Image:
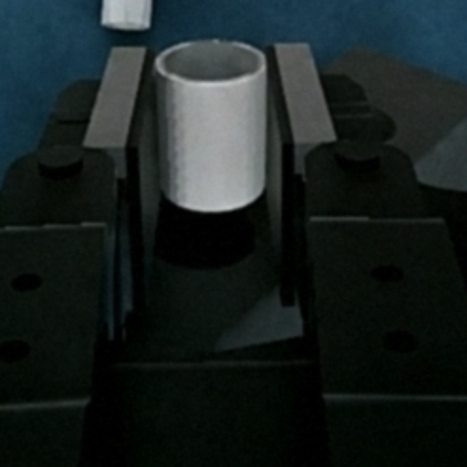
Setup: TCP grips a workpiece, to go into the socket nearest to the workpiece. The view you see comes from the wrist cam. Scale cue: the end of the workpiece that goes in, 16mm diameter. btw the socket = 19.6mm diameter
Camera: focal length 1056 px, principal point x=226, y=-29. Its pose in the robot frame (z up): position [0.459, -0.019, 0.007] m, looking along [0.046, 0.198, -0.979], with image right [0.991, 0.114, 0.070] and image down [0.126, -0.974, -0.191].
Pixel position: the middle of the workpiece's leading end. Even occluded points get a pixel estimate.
x=212, y=185

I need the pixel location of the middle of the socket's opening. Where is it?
x=196, y=231

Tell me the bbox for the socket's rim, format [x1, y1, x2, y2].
[134, 197, 256, 268]

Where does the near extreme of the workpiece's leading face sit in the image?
x=209, y=213

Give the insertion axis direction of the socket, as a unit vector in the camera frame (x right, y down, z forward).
[-0.12, 0.93, 0.34]

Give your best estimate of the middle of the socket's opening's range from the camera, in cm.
17.5 cm

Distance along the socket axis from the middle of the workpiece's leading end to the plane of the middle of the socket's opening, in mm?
12.5 mm

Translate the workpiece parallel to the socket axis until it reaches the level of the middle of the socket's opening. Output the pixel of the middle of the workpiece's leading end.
x=203, y=255

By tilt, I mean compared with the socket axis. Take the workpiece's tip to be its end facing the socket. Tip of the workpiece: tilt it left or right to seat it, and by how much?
Left by 7°

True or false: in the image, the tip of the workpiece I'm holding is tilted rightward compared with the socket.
True

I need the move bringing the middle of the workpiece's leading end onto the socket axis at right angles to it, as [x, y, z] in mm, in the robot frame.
[-1.3, 3.3, -5.4]

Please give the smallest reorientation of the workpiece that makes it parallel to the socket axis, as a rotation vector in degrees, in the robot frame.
[1, 4, -6]

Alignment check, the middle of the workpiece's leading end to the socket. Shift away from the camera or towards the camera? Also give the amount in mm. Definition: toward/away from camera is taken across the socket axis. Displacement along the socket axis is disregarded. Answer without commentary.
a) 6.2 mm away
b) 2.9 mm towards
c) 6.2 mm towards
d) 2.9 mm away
a

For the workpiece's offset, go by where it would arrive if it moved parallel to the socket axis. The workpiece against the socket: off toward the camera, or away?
toward the camera

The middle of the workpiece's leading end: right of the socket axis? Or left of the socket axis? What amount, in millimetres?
Right, 1.6 mm

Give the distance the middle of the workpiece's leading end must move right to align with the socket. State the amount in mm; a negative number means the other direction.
-1.6

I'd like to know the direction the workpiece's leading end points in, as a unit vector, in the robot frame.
[0.14, -0.86, -0.49]

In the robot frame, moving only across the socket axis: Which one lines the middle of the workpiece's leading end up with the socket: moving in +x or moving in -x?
-x

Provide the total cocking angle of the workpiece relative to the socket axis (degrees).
7°
